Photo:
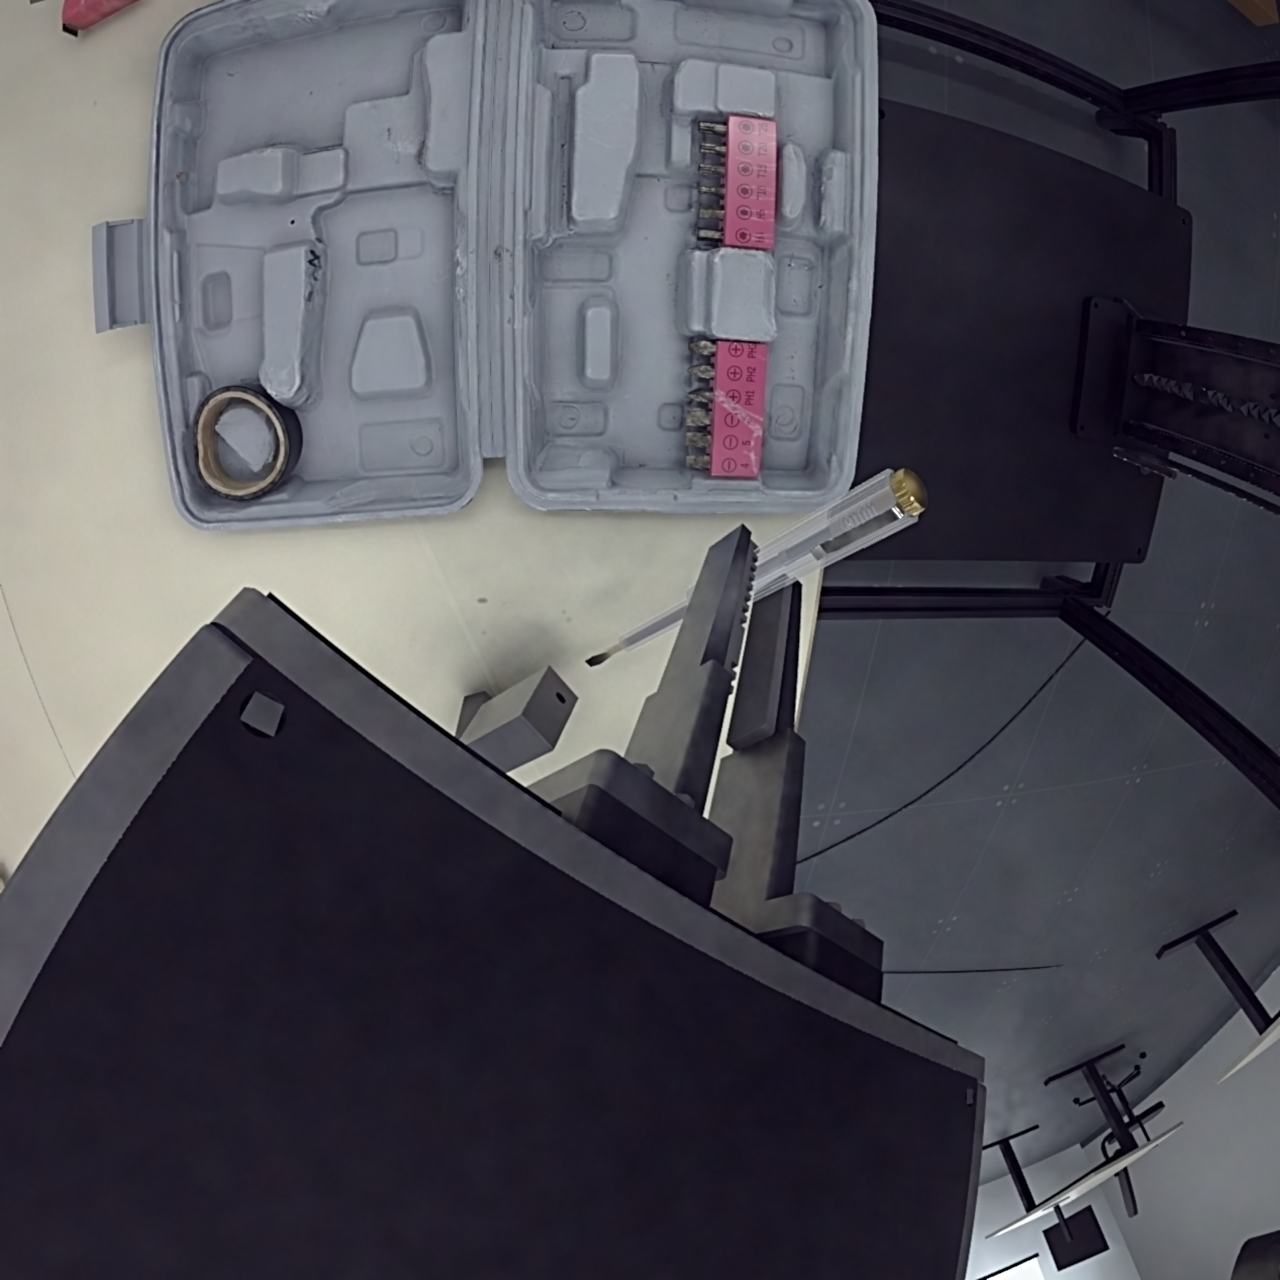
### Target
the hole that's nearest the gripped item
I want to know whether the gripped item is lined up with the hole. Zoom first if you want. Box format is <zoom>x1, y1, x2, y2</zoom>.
<zoom>480, 590, 650, 760</zoom>
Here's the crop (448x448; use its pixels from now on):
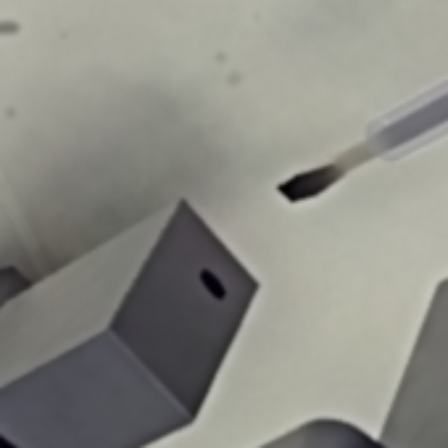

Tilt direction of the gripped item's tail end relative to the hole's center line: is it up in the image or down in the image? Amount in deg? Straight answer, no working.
Down, 1°

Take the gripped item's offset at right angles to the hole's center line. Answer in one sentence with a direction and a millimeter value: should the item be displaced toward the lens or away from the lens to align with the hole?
It should be displaced 2.7 mm toward the lens.

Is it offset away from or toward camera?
Away

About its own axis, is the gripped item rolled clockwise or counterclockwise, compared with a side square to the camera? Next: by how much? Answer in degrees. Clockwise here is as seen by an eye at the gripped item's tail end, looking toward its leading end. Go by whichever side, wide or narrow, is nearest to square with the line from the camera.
Can't tell exactly from this view: probably between 6° clockwise and 28° counterclockwise. I'd look again from closer, or from another side.

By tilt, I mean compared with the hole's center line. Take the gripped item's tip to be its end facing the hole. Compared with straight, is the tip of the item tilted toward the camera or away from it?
The tip is tilted 19° away from the camera.

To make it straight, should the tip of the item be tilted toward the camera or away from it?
The tip should be tilted 19° toward the camera.
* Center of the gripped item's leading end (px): (284, 194)
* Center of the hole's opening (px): (212, 284)
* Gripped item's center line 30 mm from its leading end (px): (417, 123)
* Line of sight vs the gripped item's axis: 38°
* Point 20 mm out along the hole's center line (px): (319, 225)
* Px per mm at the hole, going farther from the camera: 4.3
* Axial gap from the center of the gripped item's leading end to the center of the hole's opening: 15.8 mm
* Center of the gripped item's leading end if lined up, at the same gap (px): (296, 238)
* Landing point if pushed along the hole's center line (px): (201, 241)
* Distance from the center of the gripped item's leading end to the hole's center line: 6.5 mm
